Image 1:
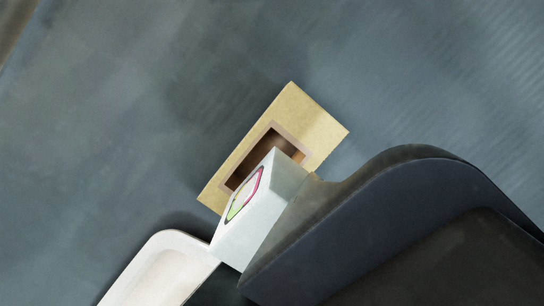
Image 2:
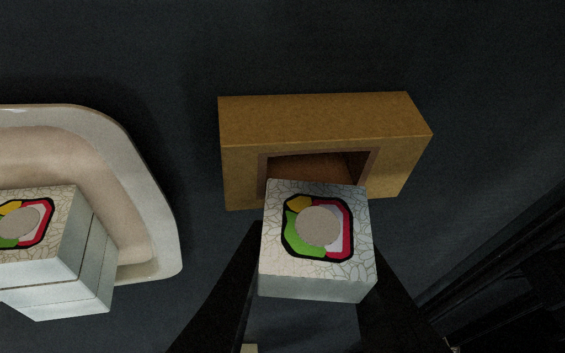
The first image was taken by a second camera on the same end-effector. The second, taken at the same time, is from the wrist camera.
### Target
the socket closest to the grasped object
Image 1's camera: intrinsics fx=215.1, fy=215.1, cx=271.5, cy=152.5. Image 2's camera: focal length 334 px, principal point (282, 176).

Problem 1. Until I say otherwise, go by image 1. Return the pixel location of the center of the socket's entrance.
(264, 170)
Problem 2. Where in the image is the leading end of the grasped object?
(268, 183)
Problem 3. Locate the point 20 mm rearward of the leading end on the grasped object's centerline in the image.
(264, 208)
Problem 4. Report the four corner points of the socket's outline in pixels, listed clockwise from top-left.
(270, 126), (306, 156), (259, 210), (223, 184)
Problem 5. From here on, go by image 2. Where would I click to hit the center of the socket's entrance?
(315, 174)
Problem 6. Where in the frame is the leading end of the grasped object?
(312, 197)
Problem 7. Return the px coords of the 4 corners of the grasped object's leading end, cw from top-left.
(267, 177), (366, 186), (352, 215), (265, 207)
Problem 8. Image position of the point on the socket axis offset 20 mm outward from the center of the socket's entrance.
(327, 215)
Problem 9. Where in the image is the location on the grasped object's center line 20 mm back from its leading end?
(313, 242)
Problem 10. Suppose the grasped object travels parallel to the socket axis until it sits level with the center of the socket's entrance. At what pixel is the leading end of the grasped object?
(308, 181)
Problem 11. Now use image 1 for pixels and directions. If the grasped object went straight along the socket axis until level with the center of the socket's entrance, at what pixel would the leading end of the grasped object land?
(268, 178)
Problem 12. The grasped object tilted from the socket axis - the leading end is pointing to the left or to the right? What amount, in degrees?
5.9° right
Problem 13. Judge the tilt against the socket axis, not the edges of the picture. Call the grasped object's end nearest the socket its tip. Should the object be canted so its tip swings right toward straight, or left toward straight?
Left
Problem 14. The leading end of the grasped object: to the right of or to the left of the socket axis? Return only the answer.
right
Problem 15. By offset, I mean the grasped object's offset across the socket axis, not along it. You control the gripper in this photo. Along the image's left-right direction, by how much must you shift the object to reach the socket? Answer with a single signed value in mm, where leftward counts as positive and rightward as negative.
+1.8 mm
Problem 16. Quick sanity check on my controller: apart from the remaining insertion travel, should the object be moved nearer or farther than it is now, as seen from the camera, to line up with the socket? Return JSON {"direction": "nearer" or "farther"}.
{"direction": "nearer"}
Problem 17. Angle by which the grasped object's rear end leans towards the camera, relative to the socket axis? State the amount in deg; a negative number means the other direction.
-10.5
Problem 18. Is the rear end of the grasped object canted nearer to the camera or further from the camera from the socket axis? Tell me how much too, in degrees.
10.5° further
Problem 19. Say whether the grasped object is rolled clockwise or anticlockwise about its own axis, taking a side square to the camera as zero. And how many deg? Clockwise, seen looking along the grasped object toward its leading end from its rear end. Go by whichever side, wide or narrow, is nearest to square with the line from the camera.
29.9° clockwise
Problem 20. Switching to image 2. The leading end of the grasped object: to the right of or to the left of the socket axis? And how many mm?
3.6 mm left
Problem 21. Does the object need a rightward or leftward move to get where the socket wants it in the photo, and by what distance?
Rightward, 3.6 mm
